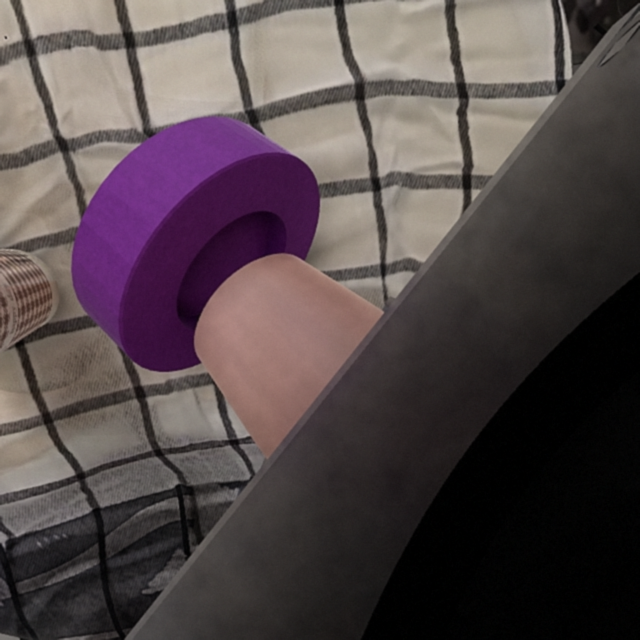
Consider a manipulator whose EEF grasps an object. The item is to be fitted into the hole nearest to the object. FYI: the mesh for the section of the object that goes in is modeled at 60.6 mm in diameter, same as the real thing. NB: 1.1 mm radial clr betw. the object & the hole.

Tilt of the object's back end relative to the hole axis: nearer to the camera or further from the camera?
nearer
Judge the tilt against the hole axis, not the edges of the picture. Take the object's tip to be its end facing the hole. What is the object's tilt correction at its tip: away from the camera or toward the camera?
The tip needs 7.9° toward the camera.
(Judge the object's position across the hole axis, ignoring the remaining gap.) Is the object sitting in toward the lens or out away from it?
in
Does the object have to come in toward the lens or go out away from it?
out
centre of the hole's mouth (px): (236, 274)
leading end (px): (253, 310)
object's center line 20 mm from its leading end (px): (283, 340)
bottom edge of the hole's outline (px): (189, 329)
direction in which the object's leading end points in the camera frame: [-0.68, -0.59, 0.44]
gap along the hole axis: 18.5 mm
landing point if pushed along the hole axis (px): (223, 285)
